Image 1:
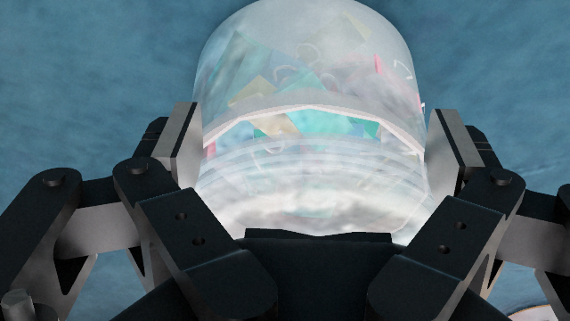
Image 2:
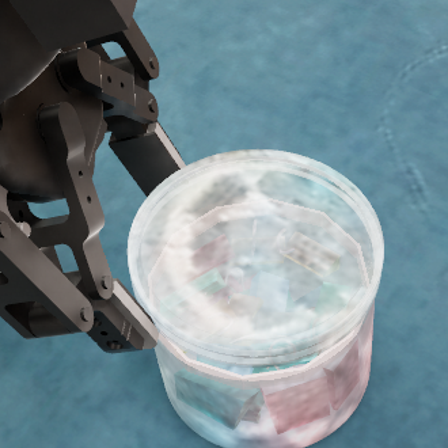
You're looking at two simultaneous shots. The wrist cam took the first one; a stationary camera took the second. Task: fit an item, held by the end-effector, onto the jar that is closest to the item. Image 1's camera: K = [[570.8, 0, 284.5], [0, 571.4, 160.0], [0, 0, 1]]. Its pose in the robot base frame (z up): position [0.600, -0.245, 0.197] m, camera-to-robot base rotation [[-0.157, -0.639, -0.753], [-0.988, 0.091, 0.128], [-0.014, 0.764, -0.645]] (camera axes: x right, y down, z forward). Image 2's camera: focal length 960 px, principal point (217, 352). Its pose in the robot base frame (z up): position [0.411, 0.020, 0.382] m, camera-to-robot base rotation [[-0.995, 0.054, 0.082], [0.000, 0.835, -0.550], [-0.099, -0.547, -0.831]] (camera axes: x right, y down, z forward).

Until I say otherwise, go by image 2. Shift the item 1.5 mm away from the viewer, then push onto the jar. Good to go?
No. That move goes the wrong way. Swing the item's back end 3 degrees to the left, pivoting on its leading end. Shift the item 1.5 mm toward the viewer. Then slide it straight on.

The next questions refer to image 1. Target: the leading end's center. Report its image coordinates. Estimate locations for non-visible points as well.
(310, 219)

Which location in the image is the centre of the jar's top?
(306, 193)

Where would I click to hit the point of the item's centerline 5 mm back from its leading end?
(310, 231)

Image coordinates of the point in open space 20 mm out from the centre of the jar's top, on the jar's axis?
(306, 237)

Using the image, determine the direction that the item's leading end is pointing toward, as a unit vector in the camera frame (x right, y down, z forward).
[0.03, -0.80, 0.60]

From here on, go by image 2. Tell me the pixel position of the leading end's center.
(255, 261)

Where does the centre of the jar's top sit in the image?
(257, 283)

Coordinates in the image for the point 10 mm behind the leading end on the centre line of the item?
(254, 246)

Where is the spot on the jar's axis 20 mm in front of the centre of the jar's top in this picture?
(254, 252)

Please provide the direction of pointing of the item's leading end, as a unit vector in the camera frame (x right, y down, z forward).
[0.04, 0.53, 0.85]

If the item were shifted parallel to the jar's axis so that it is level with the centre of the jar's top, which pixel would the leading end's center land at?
(257, 280)

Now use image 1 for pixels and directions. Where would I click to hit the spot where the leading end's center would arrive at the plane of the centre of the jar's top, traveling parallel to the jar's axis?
(309, 192)

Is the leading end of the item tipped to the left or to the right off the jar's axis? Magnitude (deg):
right, 1 degree

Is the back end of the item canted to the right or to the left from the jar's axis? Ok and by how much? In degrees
left, 1 degree
